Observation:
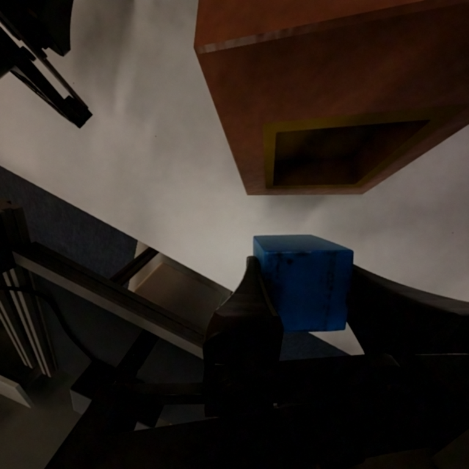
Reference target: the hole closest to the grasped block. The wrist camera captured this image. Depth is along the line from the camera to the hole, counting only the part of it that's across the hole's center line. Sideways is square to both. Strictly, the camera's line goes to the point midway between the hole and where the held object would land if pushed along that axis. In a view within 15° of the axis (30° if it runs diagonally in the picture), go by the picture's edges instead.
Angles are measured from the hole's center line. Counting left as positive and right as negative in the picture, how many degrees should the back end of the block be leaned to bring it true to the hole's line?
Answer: -2.2°
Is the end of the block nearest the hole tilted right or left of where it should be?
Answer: right
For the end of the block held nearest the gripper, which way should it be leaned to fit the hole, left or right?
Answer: right
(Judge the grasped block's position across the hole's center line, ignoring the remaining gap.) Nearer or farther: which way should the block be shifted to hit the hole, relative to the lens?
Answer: Nearer
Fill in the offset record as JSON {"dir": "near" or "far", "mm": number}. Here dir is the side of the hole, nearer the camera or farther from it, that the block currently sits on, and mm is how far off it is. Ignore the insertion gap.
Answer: {"dir": "far", "mm": 25.5}
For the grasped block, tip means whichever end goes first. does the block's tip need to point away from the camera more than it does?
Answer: yes
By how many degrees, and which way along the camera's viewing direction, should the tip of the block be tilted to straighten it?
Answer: 17.0° away from the camera
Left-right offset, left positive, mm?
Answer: 16.6 mm
